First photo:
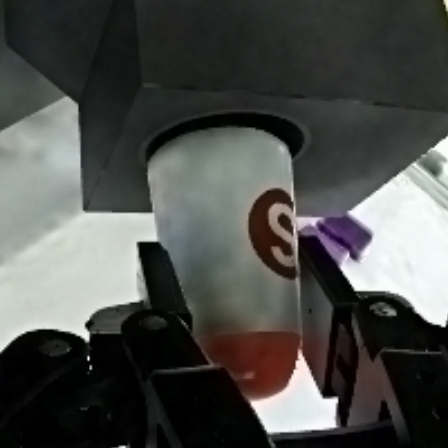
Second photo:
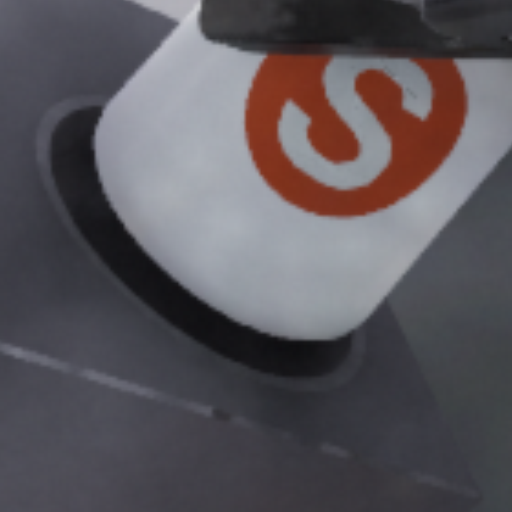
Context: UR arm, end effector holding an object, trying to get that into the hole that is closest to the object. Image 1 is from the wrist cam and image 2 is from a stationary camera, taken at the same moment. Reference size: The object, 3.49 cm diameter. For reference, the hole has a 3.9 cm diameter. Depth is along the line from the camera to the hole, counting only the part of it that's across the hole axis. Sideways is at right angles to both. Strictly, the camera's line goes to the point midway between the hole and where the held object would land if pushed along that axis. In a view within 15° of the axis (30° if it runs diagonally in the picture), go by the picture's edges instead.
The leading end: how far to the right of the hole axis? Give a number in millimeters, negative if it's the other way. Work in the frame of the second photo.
+0.8
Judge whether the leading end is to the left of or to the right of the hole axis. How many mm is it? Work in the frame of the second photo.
right, 0.8 mm
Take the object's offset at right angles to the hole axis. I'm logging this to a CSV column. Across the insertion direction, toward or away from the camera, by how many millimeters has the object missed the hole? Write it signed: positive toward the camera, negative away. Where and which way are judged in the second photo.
-1.6
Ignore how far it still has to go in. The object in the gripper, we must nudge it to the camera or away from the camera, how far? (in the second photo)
To the camera, 1.6 mm.
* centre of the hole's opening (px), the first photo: (224, 150)
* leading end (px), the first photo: (217, 153)
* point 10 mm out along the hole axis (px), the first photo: (229, 188)
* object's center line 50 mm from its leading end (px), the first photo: (238, 359)
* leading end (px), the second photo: (217, 231)
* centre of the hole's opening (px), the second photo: (204, 235)
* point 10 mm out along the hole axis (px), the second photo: (262, 169)
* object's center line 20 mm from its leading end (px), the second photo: (337, 94)
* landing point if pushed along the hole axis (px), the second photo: (214, 235)
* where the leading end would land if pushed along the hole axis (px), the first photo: (217, 151)
